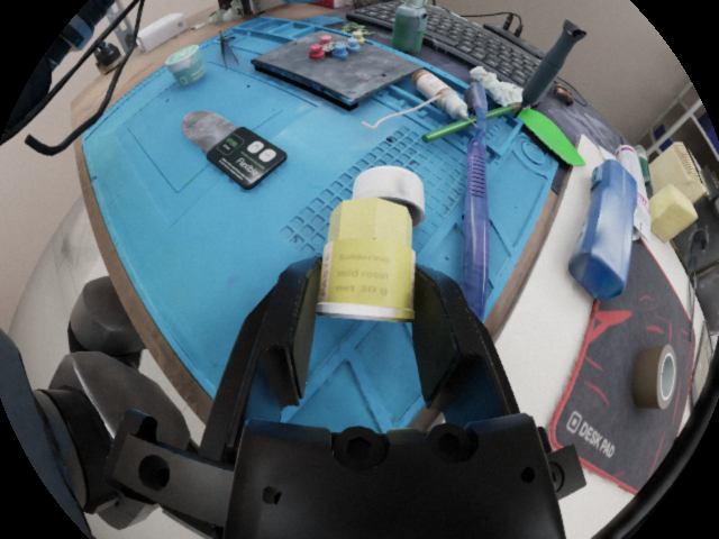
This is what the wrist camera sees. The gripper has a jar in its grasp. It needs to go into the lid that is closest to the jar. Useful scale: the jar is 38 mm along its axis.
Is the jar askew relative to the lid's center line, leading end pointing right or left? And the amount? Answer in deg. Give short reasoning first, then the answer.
Leading end at [372, 215]
30 mm back along its center line: [366, 296]
If it were straight, that would be at [366, 294]
The difference has a component of 0.3 px left
At about 2.93 px/mm, that's 0.3 / 2.93 = 0.1 mm
Its rear end leans asin(0.1 / 30) = 0° that way
Answer: 0°

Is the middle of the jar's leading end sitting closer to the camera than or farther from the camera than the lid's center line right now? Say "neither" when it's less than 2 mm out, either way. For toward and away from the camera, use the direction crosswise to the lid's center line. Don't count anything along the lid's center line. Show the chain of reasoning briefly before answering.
Leading end at [372, 215], lid at [387, 217]
Gap along the axis ≈ 11.6 mm
Pushed straight in, it lands at [373, 190]
Its miss has a component of 25.8 px closer to the camera
Scale that way ≈ 1.21 px/mm
Offset = 25.8 / 1.21 = 21.3 mm
Answer: closer

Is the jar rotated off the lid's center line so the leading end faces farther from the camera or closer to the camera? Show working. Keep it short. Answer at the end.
If it were straight, the jar would be seen about 61° from end-on
It's seen about 67° from end-on
Its rear end leans 67 - 61 = 6° farther from the camera, so its leading end points closer to the camera
Answer: closer
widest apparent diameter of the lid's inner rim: 69 px
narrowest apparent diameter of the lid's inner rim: 33 px
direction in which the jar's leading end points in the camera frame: [0.08, -0.98, 0.19]
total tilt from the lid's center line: 6°
